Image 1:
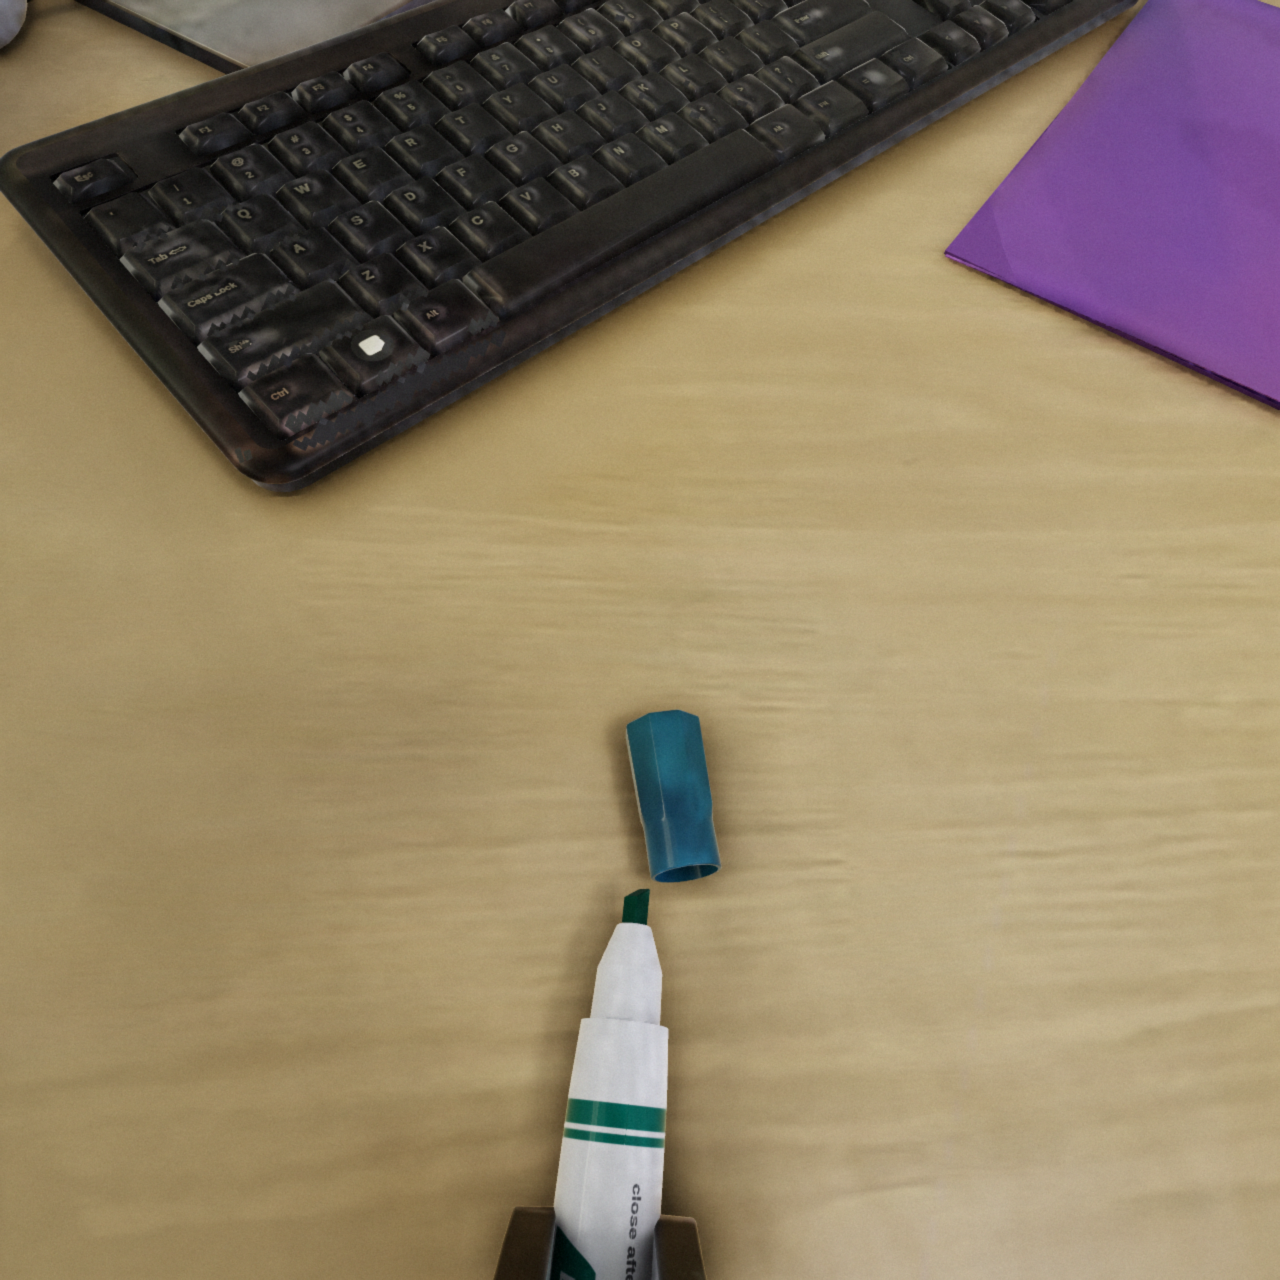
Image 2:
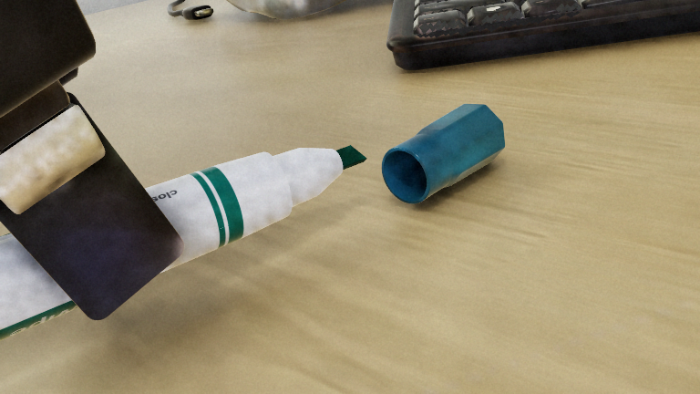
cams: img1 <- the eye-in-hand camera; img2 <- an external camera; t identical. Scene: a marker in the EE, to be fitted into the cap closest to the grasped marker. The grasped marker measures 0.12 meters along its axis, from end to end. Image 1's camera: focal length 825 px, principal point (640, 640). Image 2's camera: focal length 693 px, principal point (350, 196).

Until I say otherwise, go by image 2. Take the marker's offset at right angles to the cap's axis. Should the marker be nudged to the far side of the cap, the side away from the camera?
No
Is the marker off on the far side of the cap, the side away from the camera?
Yes
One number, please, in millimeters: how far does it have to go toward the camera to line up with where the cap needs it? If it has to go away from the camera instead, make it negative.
+6.5 mm
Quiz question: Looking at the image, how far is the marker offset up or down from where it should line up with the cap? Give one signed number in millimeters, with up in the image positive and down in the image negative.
+9.3 mm
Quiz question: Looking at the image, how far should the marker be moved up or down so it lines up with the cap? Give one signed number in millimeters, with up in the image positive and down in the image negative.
-9.3 mm
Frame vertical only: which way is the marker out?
Toward the top
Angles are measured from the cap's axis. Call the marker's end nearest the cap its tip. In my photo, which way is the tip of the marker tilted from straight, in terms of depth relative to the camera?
Toward the camera
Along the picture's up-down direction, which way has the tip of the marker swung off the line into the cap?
Downward
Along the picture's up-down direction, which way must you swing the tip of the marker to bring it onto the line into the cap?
Upward
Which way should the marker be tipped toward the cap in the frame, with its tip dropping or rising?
rising
